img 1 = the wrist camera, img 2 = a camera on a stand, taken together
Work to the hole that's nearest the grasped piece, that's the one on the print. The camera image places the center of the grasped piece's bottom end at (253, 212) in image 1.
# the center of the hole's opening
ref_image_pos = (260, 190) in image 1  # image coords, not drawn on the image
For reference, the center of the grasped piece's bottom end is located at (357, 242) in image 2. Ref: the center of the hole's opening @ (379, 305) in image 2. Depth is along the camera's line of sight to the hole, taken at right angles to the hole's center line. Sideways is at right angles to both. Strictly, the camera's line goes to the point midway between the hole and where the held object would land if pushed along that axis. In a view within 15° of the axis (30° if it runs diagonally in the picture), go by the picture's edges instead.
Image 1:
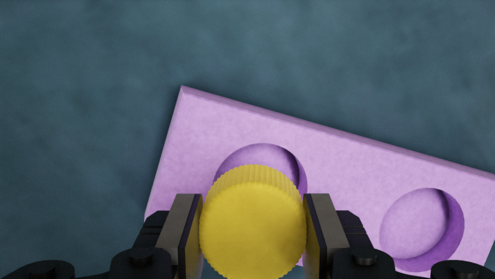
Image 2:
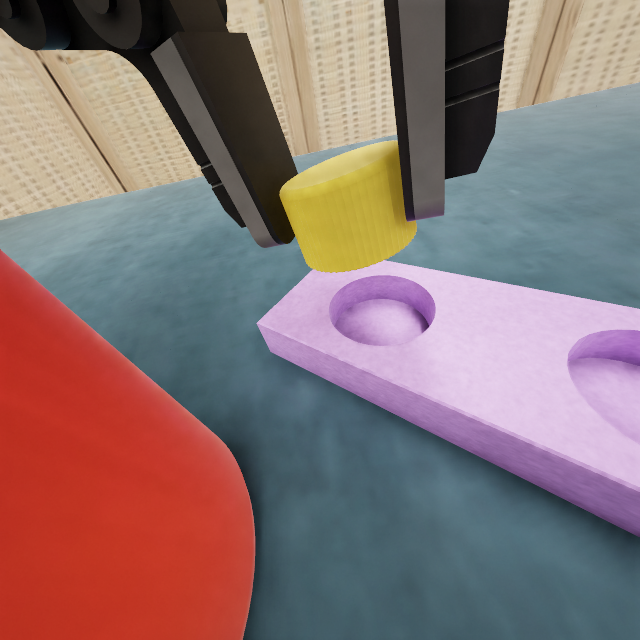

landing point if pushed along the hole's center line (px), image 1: (243, 188)
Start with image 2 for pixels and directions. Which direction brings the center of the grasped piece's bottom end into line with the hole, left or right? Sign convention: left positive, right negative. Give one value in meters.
-0.0054
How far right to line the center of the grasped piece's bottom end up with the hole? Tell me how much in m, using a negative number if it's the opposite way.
+0.0054
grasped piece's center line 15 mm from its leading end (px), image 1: (252, 230)
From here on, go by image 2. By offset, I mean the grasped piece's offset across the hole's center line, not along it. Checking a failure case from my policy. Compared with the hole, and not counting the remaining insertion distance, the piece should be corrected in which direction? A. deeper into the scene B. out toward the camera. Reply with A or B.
B
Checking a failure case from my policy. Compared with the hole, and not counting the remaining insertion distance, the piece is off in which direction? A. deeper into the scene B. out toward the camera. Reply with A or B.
A
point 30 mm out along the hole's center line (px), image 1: (278, 225)
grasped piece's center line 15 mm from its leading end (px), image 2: (342, 182)
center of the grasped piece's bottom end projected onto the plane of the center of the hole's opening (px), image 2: (362, 302)
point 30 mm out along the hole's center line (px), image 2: (378, 210)
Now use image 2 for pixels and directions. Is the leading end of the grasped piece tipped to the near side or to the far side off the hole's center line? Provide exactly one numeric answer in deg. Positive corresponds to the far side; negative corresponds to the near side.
-4
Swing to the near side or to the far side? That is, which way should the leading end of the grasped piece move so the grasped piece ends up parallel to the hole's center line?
far side
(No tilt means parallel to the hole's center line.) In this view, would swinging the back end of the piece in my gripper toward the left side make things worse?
Yes
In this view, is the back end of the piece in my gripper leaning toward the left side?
Yes
